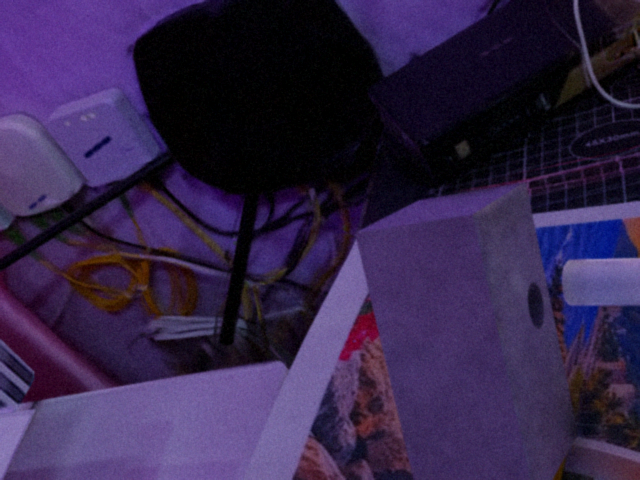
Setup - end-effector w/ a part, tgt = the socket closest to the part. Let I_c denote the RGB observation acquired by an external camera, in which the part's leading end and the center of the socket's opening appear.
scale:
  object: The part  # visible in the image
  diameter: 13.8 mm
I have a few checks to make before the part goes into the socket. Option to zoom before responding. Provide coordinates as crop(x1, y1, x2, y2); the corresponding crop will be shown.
crop(430, 200, 640, 410)
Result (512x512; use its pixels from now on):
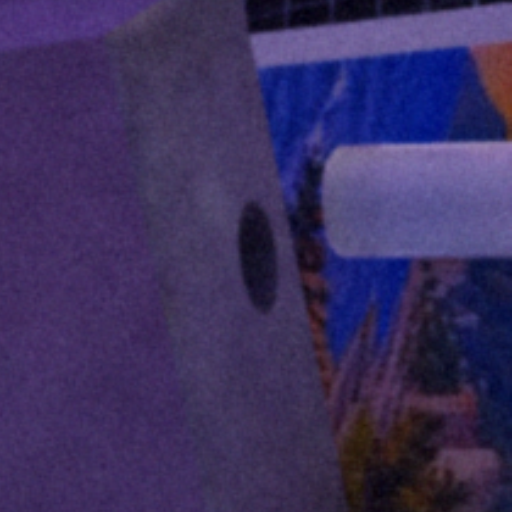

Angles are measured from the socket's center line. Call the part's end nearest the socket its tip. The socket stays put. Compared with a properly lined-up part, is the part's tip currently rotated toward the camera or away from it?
The tip is rotated 5° toward the camera.

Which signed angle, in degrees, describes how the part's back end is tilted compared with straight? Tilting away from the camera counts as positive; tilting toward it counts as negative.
+5°

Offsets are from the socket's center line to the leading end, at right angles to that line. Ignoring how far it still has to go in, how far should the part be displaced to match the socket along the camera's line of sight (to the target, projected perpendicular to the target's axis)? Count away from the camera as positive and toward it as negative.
+6.6 mm

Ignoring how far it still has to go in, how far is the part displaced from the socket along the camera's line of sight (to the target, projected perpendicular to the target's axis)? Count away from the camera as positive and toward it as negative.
-6.6 mm

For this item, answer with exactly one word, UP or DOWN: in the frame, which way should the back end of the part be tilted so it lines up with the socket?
UP

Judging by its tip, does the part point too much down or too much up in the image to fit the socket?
up

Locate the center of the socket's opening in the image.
(258, 257)

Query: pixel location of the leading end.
(330, 201)

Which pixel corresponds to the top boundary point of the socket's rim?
(251, 199)

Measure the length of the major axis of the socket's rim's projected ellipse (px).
116

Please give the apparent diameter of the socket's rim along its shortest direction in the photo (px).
37

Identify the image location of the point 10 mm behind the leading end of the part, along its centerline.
(414, 200)

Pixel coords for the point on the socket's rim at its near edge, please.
(239, 259)

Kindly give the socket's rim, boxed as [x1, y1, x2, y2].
[238, 199, 277, 314]

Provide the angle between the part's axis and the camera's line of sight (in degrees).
79

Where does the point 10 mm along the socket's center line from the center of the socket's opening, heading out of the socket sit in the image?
(334, 250)

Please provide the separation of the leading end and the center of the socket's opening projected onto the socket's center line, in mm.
12.2

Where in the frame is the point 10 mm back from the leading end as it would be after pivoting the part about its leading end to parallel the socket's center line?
(411, 193)

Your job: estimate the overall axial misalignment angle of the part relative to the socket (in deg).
7

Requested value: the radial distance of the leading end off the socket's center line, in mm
9.0
